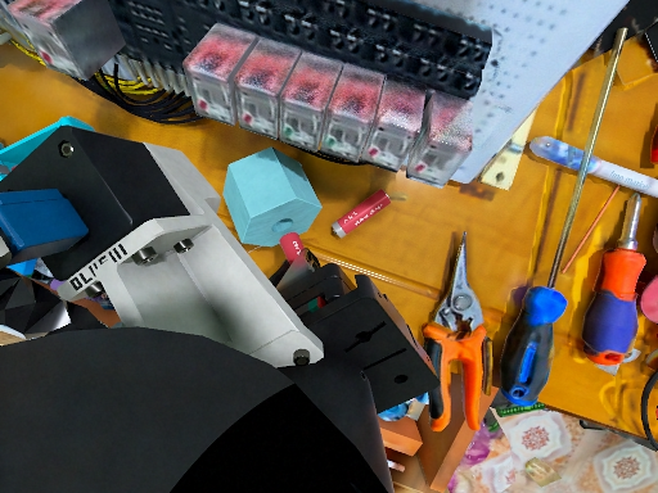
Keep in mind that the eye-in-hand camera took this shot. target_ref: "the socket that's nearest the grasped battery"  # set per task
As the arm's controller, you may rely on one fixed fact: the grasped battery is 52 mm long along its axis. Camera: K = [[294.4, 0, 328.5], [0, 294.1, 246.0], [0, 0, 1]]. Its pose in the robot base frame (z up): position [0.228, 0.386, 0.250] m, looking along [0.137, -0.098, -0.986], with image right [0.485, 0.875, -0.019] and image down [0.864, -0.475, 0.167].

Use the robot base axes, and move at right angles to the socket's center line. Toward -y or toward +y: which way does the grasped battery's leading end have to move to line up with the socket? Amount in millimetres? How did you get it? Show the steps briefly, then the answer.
Move to the right ≈ -0.2 mm, along [0.10, 0.98, -0.20]
Move away from the viewer ≈ -9.2 mm, along [0.45, -0.22, -0.86]
y: -0.2 × 0.98 + -9.2 × -0.22 = 1.8 mm
Answer: 1.8 mm +y
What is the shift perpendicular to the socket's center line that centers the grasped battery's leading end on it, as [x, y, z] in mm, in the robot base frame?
[-4.2, 1.8, 8.0]
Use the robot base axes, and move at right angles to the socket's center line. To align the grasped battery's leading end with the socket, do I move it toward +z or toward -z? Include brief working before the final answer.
Move to the right ≈ -0.2 mm, along [0.10, 0.98, -0.20]
Move away from the viewer ≈ -9.2 mm, along [0.45, -0.22, -0.86]
z: -0.2 × -0.2 + -9.2 × -0.86 = 8.0 mm
Answer: +z
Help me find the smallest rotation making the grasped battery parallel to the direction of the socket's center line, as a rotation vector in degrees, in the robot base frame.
[0, -2, 0]
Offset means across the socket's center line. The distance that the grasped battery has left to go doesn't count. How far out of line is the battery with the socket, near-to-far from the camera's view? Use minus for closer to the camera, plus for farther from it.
+9.2 mm
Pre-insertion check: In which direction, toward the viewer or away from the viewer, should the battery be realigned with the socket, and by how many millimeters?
Toward the viewer, 9.2 mm
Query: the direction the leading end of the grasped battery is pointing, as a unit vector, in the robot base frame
[-0.90, -0.01, -0.44]
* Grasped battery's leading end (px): (288, 236)
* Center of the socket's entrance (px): (282, 225)
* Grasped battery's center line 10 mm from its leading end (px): (293, 248)
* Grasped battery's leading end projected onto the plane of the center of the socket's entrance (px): (285, 230)
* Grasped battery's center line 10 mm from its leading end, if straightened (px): (293, 248)
